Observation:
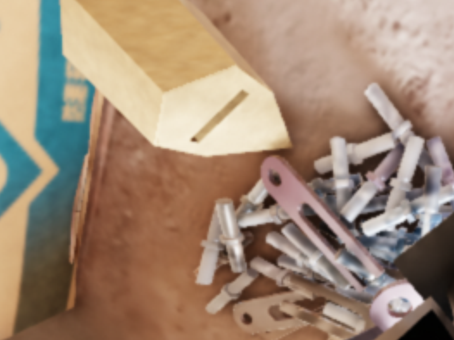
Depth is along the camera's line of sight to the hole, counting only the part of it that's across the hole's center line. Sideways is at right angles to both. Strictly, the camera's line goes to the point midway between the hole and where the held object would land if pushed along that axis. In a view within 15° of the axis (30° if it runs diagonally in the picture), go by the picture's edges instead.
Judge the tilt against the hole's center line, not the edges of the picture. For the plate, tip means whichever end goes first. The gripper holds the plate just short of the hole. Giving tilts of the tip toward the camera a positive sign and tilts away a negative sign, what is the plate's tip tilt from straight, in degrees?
+14°

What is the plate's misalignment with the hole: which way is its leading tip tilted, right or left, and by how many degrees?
Left, 3 degrees

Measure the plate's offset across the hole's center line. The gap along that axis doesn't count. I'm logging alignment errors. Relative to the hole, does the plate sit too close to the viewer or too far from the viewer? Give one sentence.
It sits too close to the viewer.

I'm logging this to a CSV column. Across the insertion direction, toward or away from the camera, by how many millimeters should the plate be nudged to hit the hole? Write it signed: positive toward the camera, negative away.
-13.5
